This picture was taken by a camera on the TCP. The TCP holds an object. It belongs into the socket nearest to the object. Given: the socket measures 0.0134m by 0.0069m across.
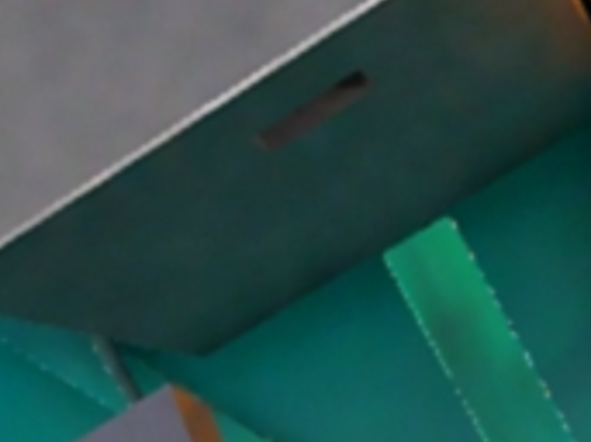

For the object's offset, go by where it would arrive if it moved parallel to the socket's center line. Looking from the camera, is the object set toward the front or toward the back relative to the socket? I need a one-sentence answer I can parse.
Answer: It is set toward the back.

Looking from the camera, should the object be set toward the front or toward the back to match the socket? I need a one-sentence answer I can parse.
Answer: It should be set toward the front.

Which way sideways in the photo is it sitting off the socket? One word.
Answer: right

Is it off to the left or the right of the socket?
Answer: right
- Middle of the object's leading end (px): (416,235)
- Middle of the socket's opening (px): (313,112)
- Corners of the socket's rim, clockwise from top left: (248,140), (358,69), (377,86), (271,153)
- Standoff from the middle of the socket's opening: 15.7 mm
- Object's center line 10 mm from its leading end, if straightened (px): (461,320)
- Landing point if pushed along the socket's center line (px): (345,103)
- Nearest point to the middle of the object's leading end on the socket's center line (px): (385,246)
